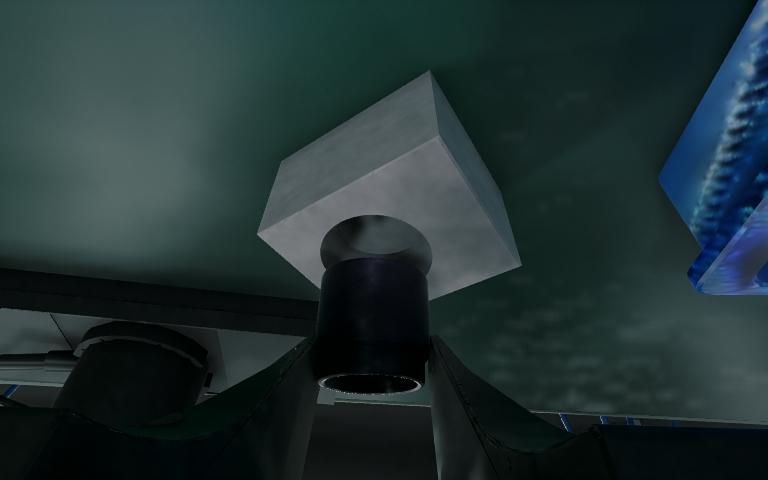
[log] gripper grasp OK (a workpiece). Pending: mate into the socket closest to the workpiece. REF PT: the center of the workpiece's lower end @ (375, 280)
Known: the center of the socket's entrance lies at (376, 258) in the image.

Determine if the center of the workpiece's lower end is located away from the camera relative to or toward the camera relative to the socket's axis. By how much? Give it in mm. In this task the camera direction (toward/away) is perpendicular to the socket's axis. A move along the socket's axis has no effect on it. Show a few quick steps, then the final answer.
Leading end at (375, 280), socket at (376, 258)
Gap along the axis ≈ 5.4 mm
Pushed straight in, it lands at (375, 269)
Its miss has a component of 11.1 px away from the camera
Scale that way ≈ 1.91 px/mm
Offset = 11.1 / 1.91 = 5.8 mm
Final answer: away, 5.8 mm
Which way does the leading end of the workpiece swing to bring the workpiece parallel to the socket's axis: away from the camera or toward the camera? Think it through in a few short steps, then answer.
If it were straight, the workpiece would be seen about 49° from end-on
It's seen about 66° from end-on
Its tail end leans 66 - 49 = 17° away from the camera, so its leading end points toward the camera
Final answer: away
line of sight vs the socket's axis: 46 degrees
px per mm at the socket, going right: 2.8
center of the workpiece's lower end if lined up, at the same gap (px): (375, 269)
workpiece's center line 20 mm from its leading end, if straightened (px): (373, 327)
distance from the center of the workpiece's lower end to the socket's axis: 5.8 mm
